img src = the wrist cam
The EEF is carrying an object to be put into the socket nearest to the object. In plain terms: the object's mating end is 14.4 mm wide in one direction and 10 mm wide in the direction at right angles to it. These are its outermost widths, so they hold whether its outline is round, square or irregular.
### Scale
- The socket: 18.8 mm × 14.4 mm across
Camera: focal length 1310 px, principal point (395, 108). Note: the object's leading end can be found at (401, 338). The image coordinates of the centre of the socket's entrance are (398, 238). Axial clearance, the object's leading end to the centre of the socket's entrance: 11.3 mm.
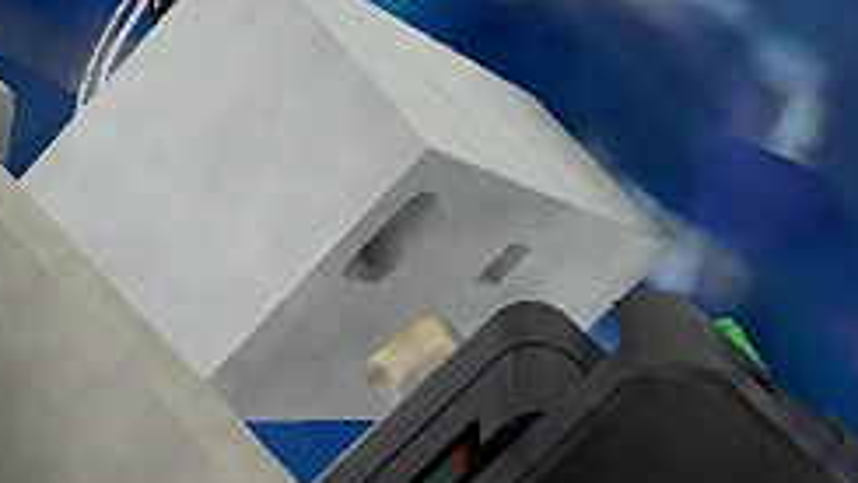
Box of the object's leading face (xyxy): [355, 303, 445, 373]
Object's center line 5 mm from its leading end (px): (420, 364)
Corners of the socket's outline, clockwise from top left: (419, 187), (460, 201), (379, 284), (334, 276)
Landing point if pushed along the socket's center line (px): (358, 284)

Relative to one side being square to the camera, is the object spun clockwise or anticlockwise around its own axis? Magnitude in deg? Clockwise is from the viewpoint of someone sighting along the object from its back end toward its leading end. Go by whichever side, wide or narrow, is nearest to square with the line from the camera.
8.9° anticlockwise

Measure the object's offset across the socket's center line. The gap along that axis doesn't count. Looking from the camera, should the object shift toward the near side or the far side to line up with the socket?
Near side

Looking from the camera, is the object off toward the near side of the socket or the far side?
Far side

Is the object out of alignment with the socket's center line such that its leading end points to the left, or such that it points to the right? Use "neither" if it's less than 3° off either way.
neither

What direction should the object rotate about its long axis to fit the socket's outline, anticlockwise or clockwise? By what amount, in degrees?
10.4° anticlockwise

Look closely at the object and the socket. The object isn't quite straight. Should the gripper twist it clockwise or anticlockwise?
anticlockwise
